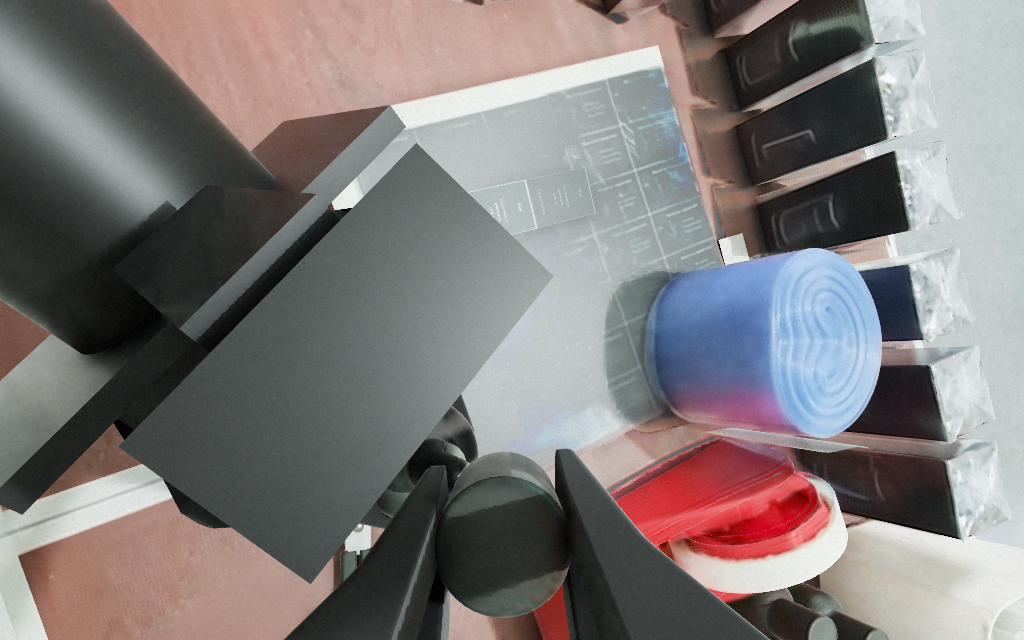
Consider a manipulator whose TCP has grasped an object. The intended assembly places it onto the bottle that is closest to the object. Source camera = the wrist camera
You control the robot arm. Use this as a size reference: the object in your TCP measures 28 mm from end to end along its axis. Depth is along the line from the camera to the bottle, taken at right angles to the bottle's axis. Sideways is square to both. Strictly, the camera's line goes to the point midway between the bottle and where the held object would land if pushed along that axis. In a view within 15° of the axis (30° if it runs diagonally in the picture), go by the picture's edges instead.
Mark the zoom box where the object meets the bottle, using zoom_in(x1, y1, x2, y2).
zoom_in(330, 330, 640, 640)
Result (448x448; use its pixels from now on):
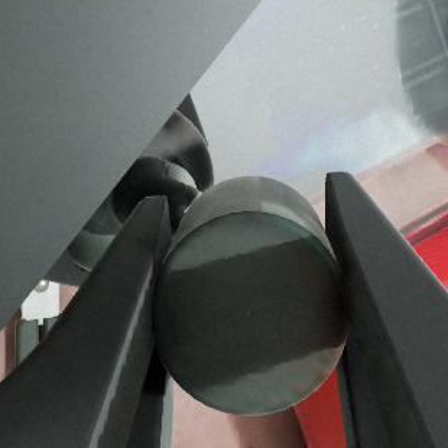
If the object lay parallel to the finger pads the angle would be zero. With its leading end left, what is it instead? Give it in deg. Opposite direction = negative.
0
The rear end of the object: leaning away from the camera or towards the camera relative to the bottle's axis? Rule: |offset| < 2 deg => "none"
towards
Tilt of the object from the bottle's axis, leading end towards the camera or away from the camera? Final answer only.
away
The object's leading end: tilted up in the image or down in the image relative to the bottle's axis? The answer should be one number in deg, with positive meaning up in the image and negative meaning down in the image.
11
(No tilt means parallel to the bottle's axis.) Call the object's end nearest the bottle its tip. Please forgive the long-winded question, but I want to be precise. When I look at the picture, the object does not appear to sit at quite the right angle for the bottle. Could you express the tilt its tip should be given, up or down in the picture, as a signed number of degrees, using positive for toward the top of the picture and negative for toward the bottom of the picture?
-11°
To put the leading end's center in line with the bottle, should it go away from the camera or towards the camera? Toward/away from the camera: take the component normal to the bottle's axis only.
towards
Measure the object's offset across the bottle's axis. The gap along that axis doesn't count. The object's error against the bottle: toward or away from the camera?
Away
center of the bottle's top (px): [182, 212]
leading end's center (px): [250, 252]
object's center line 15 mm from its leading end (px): [250, 281]
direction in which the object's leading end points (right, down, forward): [-0.01, 0.08, 1.00]
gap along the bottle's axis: 29 mm
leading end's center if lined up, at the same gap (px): [247, 249]
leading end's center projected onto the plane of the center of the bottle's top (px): [185, 215]
